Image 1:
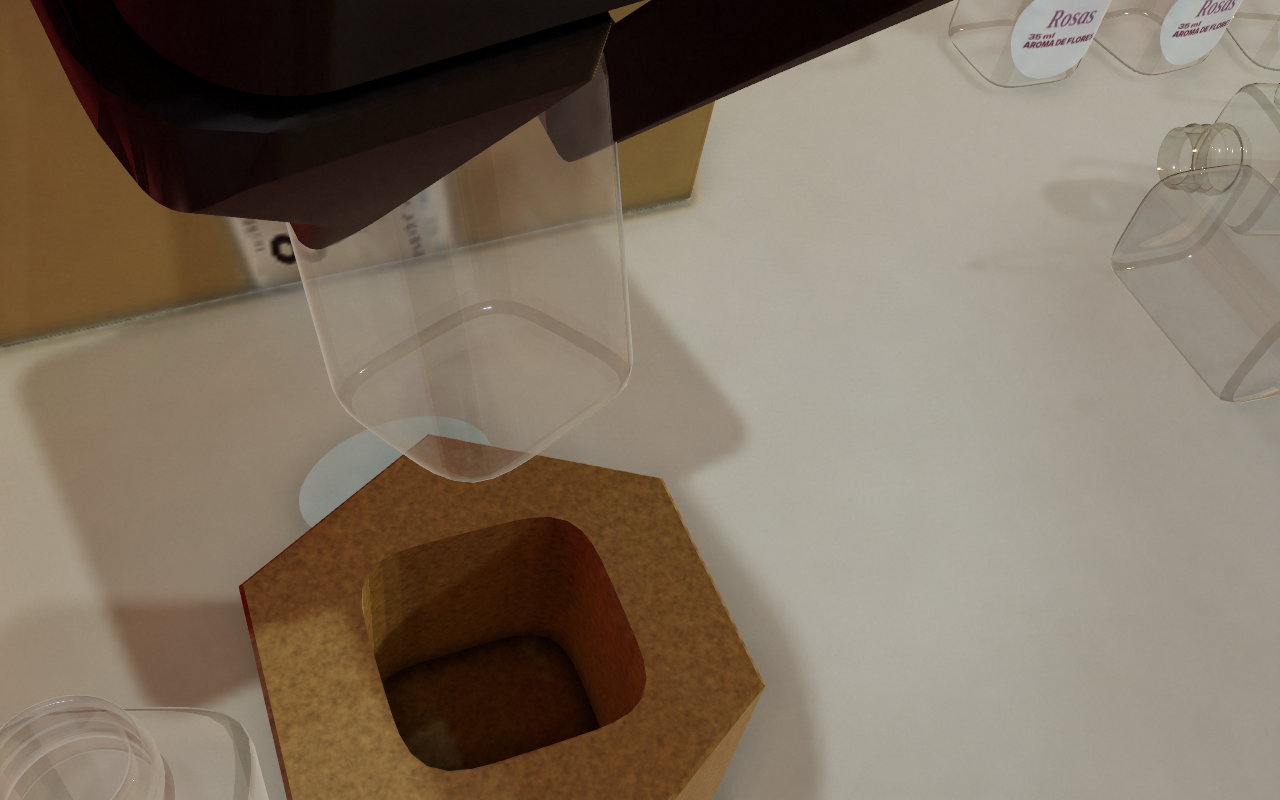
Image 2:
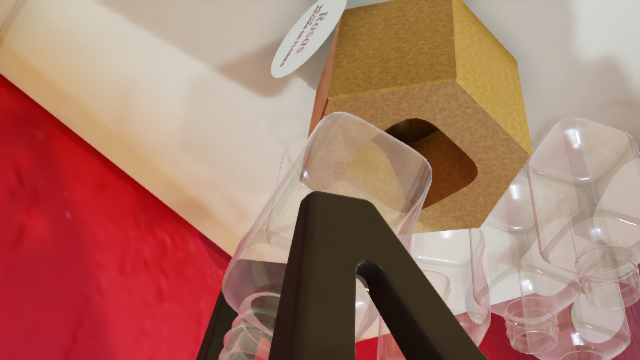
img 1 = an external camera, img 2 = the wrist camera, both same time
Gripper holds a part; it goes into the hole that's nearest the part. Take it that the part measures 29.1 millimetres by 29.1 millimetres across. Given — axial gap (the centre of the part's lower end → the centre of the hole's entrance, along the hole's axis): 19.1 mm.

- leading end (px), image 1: [486, 394]
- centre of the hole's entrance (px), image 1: [503, 633]
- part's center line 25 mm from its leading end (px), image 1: [453, 209]
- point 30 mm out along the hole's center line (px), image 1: [516, 486]
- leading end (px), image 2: [363, 169]
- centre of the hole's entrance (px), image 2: [410, 169]
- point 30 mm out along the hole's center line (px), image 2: [408, 256]
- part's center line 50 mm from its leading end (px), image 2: [277, 334]
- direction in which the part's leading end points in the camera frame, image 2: [0.36, -0.60, 0.72]
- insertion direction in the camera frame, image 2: [0.11, -0.71, 0.69]
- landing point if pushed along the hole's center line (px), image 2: [368, 117]
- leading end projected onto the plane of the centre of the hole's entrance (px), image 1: [481, 488]

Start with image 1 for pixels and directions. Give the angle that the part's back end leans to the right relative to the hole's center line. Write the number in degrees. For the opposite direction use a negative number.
-10.6

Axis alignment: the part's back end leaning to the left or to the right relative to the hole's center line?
left

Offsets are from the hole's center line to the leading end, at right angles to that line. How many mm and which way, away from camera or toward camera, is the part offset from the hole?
21.0 mm away from the camera.

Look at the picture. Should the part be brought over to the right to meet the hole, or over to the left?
right

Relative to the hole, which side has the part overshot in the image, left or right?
Left

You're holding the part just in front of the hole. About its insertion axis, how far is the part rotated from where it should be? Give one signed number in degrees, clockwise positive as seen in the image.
-23.3°

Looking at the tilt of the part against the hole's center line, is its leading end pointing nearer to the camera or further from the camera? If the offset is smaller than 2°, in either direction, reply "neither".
nearer
